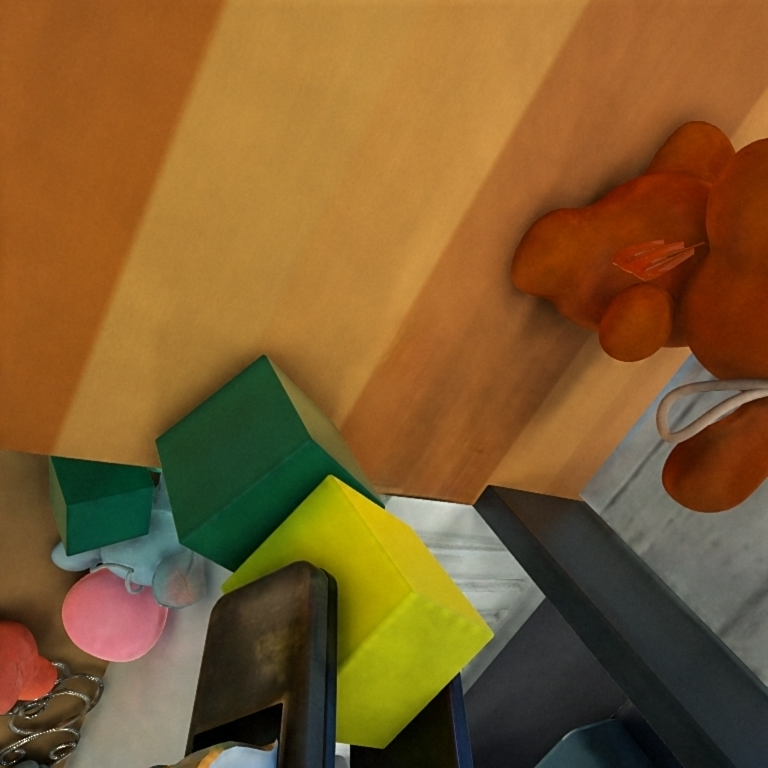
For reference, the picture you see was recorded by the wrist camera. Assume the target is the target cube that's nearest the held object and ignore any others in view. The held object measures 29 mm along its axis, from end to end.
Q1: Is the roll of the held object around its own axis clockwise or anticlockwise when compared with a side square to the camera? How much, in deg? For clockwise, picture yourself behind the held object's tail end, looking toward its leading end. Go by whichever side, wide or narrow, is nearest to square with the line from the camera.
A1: Anticlockwise, 21.0°

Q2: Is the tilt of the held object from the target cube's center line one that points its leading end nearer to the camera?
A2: No

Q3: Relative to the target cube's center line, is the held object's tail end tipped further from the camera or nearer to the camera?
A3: Nearer

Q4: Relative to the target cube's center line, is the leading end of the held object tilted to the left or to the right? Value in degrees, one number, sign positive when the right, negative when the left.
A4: -4.3

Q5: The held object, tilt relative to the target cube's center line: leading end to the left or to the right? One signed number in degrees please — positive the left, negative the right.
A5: 4.3

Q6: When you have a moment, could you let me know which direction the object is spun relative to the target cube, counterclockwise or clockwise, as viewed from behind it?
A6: Counterclockwise

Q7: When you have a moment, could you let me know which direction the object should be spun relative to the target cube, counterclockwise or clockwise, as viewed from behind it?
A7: Clockwise

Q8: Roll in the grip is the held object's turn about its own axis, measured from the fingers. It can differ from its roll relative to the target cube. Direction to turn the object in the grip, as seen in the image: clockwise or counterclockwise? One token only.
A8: clockwise

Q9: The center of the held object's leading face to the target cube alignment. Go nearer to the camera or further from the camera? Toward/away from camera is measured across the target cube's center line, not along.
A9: Nearer
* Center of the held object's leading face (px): (322, 553)
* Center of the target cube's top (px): (291, 525)
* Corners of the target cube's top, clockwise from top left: (176, 545), (311, 438), (388, 509), (275, 598)
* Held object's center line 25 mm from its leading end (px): (384, 658)
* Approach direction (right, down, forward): [-0.43, -0.55, 0.72]
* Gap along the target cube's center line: 1.9 mm
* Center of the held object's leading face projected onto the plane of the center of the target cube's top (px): (319, 546)
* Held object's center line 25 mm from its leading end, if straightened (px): (375, 667)
